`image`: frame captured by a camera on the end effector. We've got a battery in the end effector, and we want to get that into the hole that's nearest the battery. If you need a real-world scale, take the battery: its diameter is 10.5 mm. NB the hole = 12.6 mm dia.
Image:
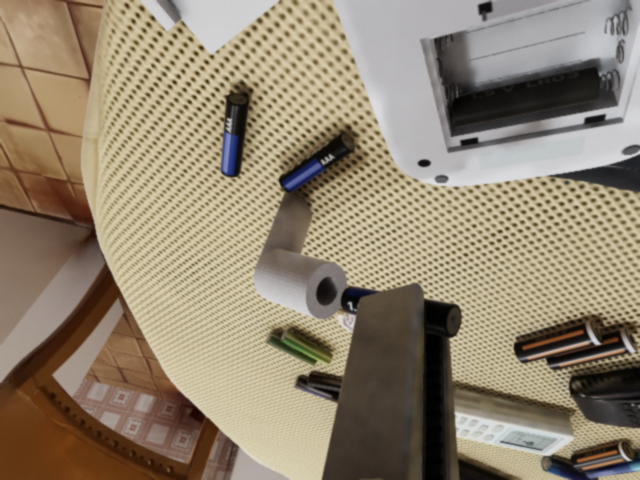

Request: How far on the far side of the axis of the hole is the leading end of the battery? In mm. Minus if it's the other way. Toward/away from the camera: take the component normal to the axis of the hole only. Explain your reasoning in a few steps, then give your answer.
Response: Leading end at (349, 299), hole at (327, 291)
Gap along the axis ≈ 20.4 mm
Pushed straight in, it lands at (312, 287)
Its miss has a component of 14.8 px closer to the camera
Scale that way ≈ 1.68 px/mm
Offset = 14.8 / 1.68 = 8.8 mm
So: -8.8
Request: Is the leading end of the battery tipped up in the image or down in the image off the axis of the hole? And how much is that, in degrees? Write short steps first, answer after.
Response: Leading end at (349, 299)
30 mm back along its center line: (417, 313)
If it were straight, that would be at (415, 321)
The difference has a component of 7.6 px up in the image
At about 3.07 px/mm, that's 7.6 / 3.07 = 2.5 mm
Its tail end leans asin(2.5 / 30) = 5° that way, so its leading end points down in the image
So: 5° down
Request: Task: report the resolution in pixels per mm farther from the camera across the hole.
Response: 1.6
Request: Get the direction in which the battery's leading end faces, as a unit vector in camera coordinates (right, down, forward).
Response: [-0.70, -0.06, 0.71]
